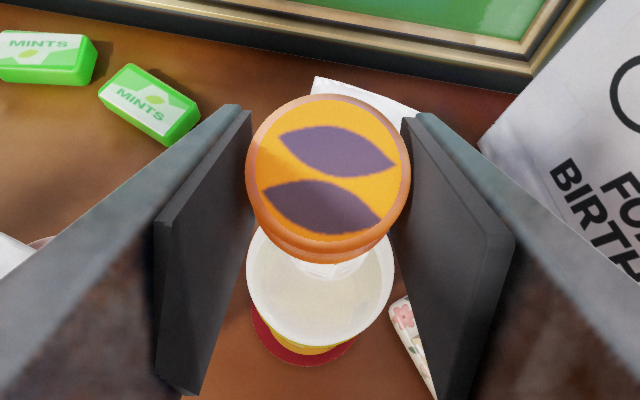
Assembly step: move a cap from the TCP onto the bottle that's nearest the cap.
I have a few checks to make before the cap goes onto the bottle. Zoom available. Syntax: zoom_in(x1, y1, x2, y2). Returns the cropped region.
zoom_in(170, 50, 450, 330)
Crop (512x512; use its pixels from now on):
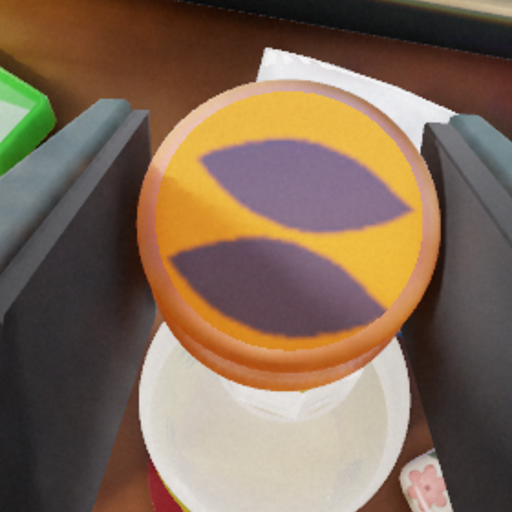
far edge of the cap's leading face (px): (314, 137)
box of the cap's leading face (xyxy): [151, 133, 415, 391]
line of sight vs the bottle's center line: 18 degrees
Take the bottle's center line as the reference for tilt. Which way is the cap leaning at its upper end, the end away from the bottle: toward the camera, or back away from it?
Toward the camera
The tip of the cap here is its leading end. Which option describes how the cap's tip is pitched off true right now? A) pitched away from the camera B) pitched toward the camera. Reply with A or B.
A
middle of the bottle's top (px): (296, 317)
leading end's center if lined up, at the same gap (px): (317, 248)
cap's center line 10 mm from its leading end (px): (286, 239)
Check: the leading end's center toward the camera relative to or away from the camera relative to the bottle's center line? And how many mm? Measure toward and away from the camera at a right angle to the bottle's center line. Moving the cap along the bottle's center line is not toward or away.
3 mm toward
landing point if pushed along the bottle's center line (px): (270, 325)
